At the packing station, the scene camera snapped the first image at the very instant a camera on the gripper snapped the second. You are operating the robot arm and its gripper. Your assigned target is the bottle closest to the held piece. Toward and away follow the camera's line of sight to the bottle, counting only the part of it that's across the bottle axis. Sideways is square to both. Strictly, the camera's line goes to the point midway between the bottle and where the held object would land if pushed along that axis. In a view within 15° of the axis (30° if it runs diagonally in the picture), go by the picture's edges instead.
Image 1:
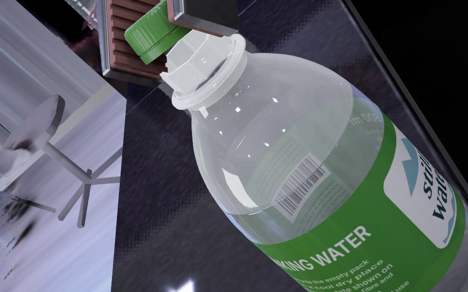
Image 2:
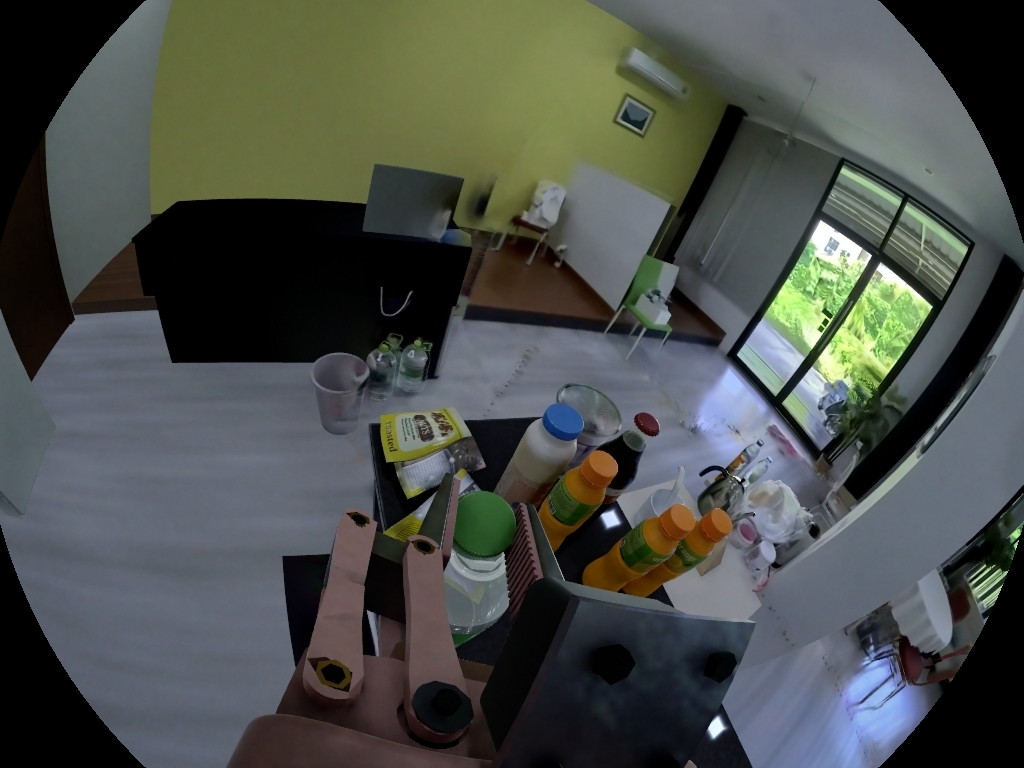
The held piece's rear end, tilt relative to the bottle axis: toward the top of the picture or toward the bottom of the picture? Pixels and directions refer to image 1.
up
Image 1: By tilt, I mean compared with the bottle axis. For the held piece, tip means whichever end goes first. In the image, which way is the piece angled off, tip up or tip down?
Tip down
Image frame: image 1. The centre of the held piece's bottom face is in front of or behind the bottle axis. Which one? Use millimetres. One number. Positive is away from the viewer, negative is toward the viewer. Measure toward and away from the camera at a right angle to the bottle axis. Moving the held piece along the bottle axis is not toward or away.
-5.7
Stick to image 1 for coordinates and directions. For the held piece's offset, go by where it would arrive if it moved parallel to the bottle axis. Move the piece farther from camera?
Yes
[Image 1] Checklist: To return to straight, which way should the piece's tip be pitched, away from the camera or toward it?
The tip should be pitched 14° away from the camera.
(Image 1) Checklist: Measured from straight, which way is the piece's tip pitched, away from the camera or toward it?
The tip is pitched 14° toward the camera.
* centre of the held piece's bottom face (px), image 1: [183, 34]
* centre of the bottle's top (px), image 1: [185, 48]
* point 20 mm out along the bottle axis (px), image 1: [139, 4]
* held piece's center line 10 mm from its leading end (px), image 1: [162, 8]
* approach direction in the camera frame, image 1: [0.66, 0.62, 0.41]
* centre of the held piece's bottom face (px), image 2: [476, 527]
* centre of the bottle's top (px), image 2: [485, 541]
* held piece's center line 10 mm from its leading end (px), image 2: [483, 523]
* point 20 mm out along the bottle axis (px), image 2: [498, 521]
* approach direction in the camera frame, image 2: [-0.32, 0.73, 0.61]
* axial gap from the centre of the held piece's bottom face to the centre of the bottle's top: 5.3 mm
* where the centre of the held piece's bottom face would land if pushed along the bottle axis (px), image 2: [474, 533]
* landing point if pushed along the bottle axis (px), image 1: [195, 46]
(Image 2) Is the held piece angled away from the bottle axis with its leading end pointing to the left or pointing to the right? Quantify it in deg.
8 deg left
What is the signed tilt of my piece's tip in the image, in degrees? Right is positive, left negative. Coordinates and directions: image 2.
-8°
